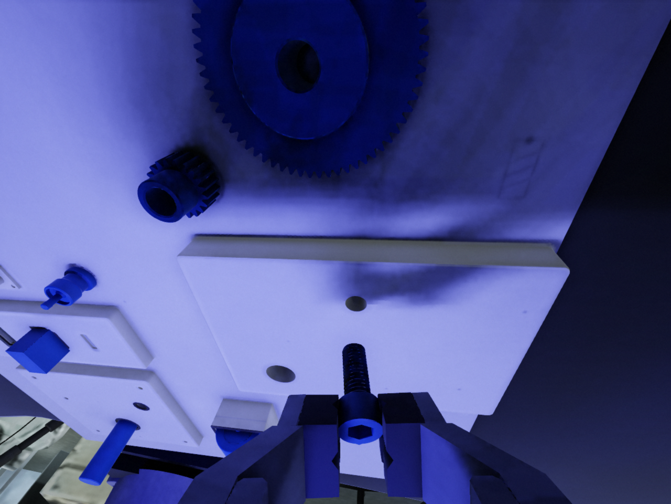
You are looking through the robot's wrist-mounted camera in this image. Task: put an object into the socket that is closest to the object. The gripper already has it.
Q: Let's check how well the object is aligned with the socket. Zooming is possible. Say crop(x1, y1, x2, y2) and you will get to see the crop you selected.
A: crop(270, 250, 470, 450)
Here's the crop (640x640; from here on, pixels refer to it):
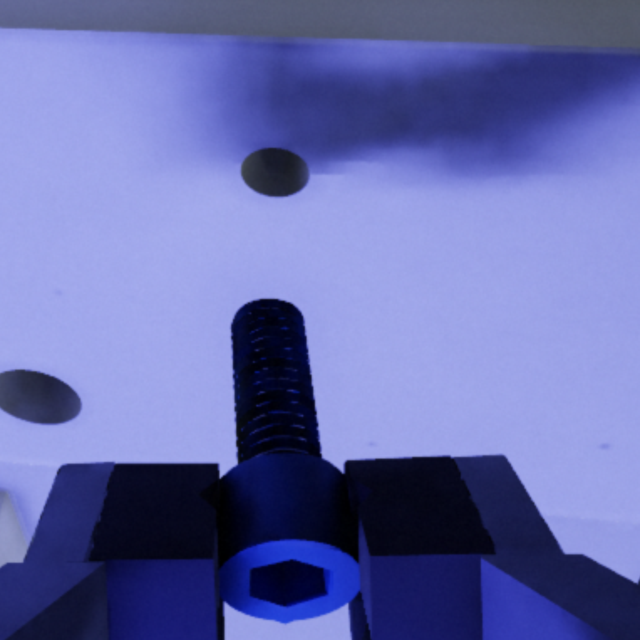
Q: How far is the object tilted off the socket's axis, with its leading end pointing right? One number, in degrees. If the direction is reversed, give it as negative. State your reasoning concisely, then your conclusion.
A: Leading end at (267, 320)
20 mm back along its center line: (280, 492)
If it were straight, that would be at (252, 502)
The difference has a component of 27.0 px right
At about 10.73 px/mm, that's 27.0 / 10.73 = 2.5 mm
Its back end leans asin(2.5 / 20) = 7° that way, so its leading end points left
=> -7
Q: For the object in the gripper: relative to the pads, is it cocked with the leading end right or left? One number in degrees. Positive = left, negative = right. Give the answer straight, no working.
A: 1
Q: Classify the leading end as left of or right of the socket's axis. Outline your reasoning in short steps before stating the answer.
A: Leading end at (267, 320), socket at (274, 173)
Gap along the axis ≈ 22.6 mm
Pushed straight in, it lands at (279, 174)
Its miss has a component of 4.6 px right
Scale that way ≈ 7.56 px/mm
Offset = 4.6 / 7.56 = 0.6 mm
=> right
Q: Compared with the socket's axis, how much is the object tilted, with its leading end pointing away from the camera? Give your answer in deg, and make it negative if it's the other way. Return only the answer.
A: 6
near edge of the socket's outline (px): (276, 149)
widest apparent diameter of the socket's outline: 68 px
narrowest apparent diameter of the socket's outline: 48 px
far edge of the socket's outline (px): (272, 197)
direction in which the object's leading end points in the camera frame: [0.00, -0.50, 0.87]
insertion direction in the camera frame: [0.12, -0.58, 0.81]
